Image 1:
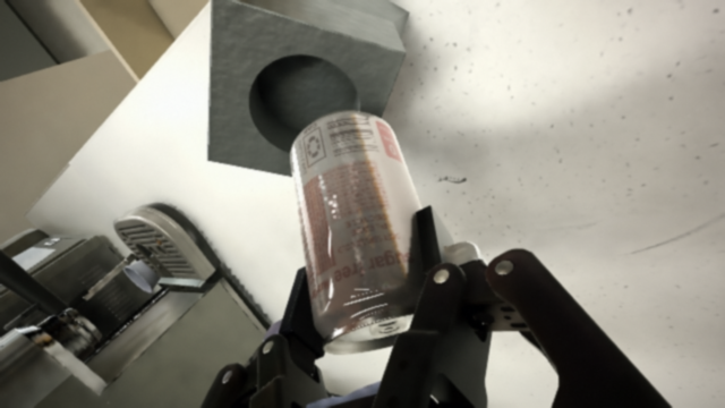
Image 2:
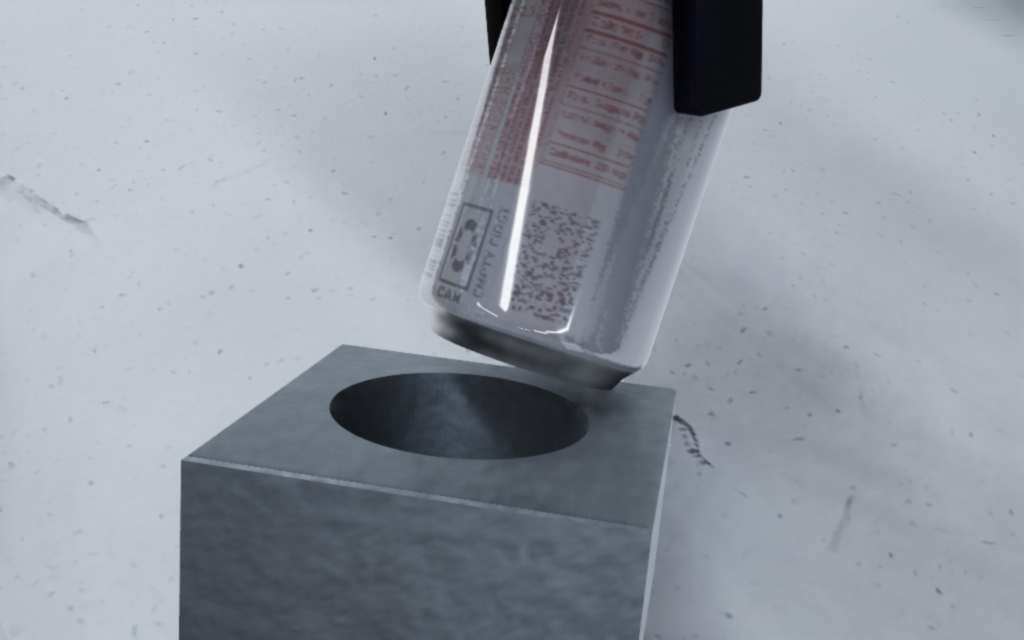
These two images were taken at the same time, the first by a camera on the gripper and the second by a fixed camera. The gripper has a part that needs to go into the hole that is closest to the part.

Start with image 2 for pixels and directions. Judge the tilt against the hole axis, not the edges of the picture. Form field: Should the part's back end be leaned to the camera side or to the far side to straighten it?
The back end should be leaned 11° to the camera side.
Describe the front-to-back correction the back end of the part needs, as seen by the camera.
Leaning toward the camera
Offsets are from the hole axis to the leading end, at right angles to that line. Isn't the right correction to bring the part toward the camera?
Yes
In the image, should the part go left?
Yes
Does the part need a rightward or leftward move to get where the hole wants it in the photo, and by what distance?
Leftward, 13.2 mm
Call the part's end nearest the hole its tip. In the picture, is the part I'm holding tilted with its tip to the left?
Yes
